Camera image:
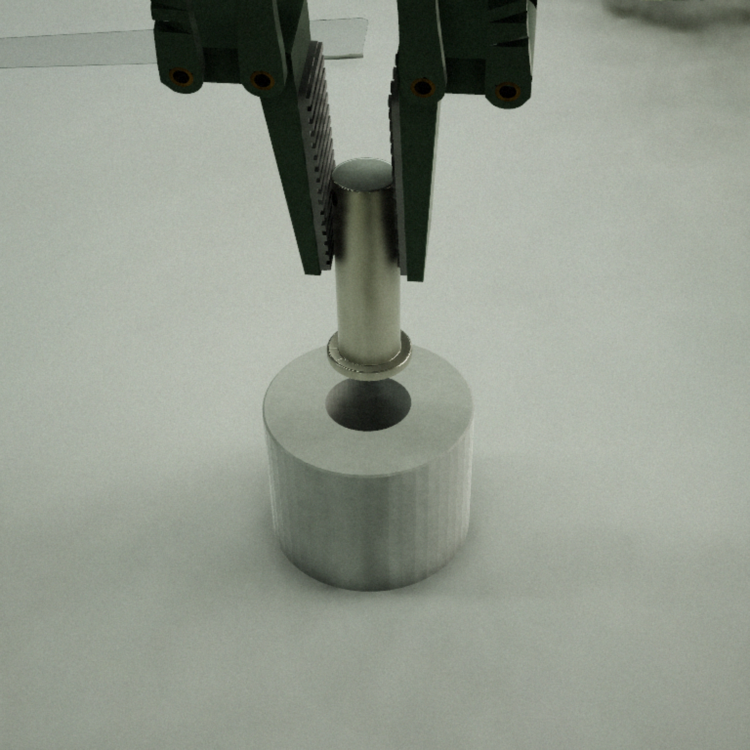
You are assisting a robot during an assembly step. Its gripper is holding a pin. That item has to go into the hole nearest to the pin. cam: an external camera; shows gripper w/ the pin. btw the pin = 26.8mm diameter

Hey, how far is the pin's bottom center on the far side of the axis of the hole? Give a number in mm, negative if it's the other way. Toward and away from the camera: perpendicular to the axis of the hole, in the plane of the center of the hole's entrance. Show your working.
Bottom at (369, 354), hole at (368, 402)
Gap along the axis ≈ 29.7 mm
Pushed straight in, it lands at (371, 424)
Its miss has a component of 22.6 px to the near side
Scale that way ≈ 1.98 px/mm
Offset = 22.6 / 1.98 = 11.4 mm
So: -11.4
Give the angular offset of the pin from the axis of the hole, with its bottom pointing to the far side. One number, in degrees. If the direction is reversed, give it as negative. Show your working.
If it were straight, the pin would be seen about 51° from end-on
It's seen about 51° from end-on
Its back end leans 51 - 51 = 0°
So: 0
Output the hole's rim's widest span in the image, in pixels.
86
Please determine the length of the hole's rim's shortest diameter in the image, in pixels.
56
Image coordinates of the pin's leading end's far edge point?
(369, 328)
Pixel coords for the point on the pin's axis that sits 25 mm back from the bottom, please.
(368, 290)
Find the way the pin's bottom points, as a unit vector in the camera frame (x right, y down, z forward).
[0.02, 0.77, 0.64]
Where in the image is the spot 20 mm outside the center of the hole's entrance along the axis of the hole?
(367, 356)
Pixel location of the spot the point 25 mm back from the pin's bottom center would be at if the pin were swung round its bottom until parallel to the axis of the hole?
(368, 290)
